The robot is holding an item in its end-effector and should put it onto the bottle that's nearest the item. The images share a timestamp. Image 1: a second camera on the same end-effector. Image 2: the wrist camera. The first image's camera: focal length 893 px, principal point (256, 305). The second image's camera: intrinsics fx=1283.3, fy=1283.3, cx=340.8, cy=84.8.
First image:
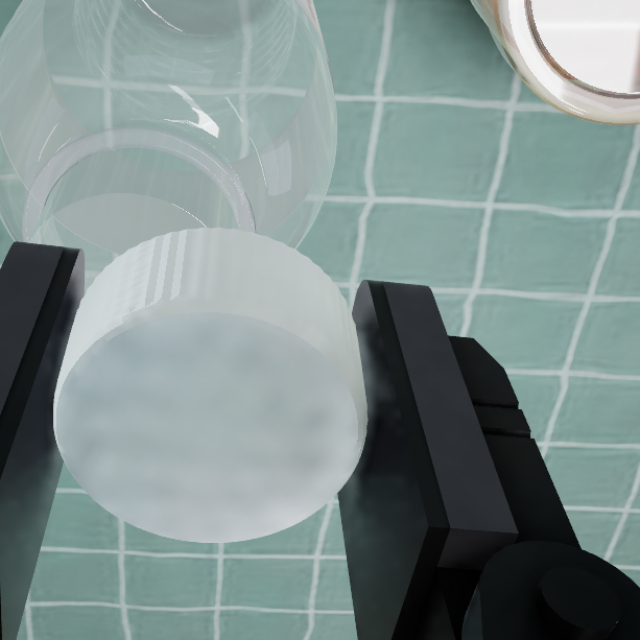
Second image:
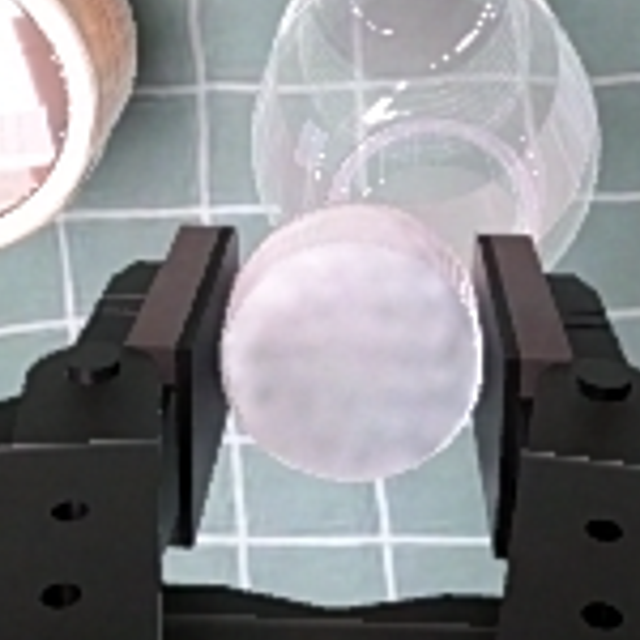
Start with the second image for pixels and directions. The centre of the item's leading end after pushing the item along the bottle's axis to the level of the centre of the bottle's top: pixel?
(355, 270)
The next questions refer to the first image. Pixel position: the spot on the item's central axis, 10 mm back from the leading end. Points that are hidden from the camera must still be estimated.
(211, 411)
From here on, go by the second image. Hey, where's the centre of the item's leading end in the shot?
(352, 316)
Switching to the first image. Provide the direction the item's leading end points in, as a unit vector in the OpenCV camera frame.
[0.00, -0.53, 0.85]
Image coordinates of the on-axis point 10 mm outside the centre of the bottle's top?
(119, 337)
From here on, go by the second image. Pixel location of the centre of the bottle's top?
(435, 257)
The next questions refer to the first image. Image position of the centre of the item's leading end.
(215, 352)
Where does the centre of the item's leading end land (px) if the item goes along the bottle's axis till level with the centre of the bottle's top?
(218, 284)
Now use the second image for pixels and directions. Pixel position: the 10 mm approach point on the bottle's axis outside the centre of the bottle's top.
(438, 287)
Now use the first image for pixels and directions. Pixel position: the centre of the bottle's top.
(128, 291)
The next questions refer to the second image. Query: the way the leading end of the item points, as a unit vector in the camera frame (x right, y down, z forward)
[0.02, -0.26, 0.97]
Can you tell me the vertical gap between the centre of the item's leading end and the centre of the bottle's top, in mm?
14.3 mm
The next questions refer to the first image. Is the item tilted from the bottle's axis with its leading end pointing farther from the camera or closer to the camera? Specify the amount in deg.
0°
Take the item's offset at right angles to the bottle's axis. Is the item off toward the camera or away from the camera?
toward the camera
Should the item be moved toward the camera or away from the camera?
away from the camera
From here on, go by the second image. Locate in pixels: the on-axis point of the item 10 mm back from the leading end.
(351, 353)
